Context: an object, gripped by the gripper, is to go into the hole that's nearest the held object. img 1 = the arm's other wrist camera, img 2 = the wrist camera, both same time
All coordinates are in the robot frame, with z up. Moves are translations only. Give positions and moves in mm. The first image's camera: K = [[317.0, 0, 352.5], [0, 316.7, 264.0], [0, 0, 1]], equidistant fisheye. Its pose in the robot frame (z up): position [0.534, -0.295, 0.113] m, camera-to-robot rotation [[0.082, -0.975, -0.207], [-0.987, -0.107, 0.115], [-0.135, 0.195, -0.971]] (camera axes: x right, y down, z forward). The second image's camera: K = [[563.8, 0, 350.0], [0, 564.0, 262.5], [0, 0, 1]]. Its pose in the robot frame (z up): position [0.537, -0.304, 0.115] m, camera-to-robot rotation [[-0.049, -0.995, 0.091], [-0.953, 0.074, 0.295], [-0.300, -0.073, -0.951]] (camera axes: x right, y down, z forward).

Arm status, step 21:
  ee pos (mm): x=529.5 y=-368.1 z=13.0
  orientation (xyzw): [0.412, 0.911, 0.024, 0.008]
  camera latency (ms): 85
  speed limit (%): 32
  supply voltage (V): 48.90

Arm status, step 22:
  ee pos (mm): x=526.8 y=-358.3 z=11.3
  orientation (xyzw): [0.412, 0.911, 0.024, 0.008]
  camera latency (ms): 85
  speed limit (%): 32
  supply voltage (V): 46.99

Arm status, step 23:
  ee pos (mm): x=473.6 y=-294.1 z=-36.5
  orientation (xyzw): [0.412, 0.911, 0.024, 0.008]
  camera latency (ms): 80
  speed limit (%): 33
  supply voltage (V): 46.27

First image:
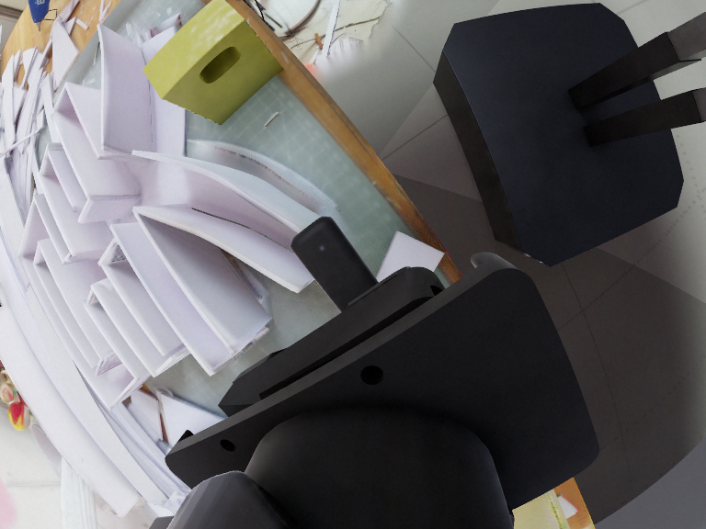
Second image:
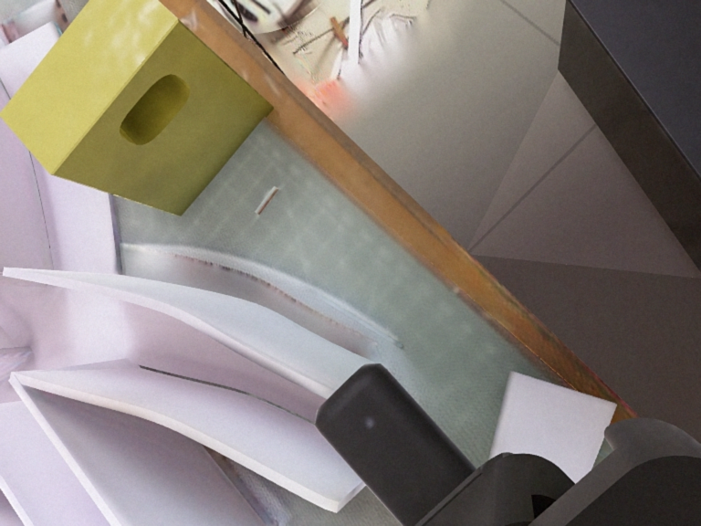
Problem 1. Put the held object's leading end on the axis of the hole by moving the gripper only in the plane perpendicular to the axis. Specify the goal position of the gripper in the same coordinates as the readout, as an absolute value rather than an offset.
x=484.3 y=-305.6 z=-42.1
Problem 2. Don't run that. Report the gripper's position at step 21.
x=529.5 y=-368.1 z=13.0
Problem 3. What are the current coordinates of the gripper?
x=473.6 y=-294.1 z=-36.5
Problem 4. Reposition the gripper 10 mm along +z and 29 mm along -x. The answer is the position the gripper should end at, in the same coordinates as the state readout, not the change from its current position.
x=444.6 y=-294.1 z=-26.5
